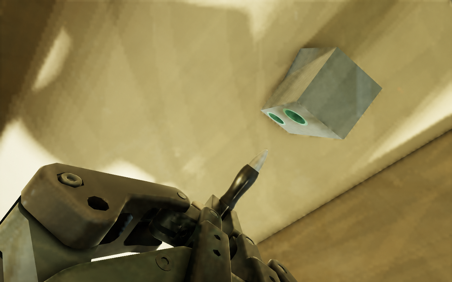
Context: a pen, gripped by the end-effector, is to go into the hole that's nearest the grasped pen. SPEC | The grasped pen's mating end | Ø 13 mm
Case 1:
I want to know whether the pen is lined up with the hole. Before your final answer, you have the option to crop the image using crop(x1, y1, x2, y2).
crop(210, 70, 370, 230)
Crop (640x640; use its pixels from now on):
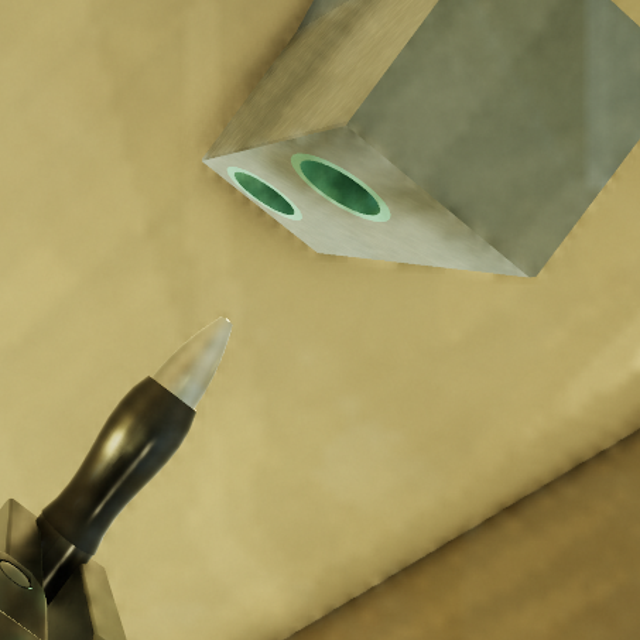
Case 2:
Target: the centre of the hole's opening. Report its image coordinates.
[339, 188]
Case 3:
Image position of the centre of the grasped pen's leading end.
[227, 319]
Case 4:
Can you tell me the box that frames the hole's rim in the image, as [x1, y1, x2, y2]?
[300, 160, 380, 215]
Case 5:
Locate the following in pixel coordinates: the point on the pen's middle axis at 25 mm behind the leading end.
[145, 429]
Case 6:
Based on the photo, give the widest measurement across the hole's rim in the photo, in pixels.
93 px
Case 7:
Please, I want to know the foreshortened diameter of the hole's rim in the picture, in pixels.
28 px
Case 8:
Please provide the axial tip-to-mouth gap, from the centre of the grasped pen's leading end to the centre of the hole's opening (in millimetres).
33.1 mm
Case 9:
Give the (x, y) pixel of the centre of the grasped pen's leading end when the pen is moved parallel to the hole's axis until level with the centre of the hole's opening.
[336, 174]
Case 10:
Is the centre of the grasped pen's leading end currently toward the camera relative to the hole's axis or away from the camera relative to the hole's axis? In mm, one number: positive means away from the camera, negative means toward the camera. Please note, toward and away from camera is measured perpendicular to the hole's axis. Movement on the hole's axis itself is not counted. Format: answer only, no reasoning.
-6.2
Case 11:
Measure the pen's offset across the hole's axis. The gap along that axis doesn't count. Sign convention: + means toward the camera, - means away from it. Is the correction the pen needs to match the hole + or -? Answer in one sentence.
The correction is -.
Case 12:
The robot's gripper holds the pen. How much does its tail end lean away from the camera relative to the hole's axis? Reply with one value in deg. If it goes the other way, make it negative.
-2.9
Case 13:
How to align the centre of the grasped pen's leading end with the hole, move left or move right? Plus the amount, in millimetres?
right, 1.9 mm
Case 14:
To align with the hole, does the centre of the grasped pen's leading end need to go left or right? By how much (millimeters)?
right, 1.9 mm
